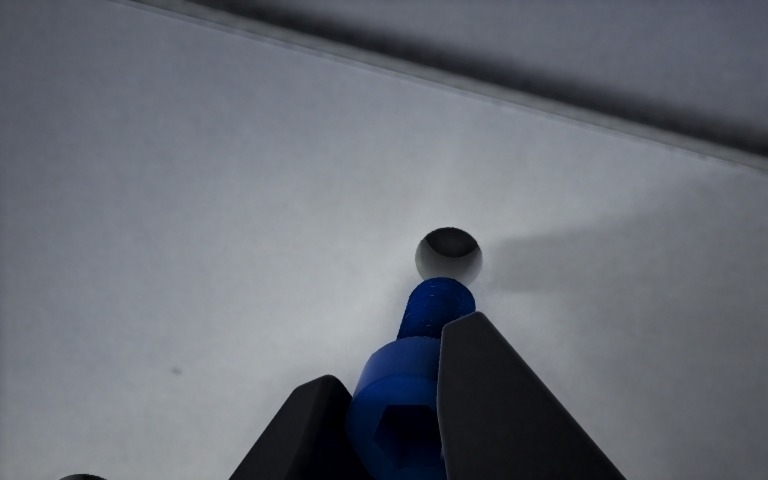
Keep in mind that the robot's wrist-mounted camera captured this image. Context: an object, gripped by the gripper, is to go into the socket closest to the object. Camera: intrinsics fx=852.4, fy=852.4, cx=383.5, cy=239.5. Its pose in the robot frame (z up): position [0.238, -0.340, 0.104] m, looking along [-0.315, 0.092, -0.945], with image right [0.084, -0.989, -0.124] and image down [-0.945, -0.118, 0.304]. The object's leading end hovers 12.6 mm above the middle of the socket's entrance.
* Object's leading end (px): (442, 305)
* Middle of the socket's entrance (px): (448, 259)
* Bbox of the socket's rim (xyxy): [415, 228, 481, 290]
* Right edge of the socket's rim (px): (481, 264)
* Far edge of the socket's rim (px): (443, 290)
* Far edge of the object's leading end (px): (437, 335)
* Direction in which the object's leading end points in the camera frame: [0.16, -0.36, 0.92]
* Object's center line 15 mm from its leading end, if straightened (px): (433, 359)
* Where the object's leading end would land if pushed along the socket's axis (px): (447, 271)
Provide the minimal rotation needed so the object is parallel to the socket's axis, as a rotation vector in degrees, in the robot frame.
[2, 4, 0]
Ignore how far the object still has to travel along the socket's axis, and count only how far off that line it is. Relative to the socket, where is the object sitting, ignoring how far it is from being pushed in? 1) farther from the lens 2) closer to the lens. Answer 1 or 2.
1
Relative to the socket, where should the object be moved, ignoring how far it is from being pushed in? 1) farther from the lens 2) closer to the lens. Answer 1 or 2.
2
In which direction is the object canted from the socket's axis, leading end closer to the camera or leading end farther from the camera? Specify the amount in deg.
3.6 deg closer
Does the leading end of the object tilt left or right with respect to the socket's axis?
Right
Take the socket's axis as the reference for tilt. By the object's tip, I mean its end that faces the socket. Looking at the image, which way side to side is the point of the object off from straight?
Right
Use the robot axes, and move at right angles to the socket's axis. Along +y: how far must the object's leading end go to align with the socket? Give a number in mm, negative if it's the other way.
0.0
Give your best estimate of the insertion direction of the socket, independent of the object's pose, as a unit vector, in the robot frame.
[0.00, 0.00, -1.00]
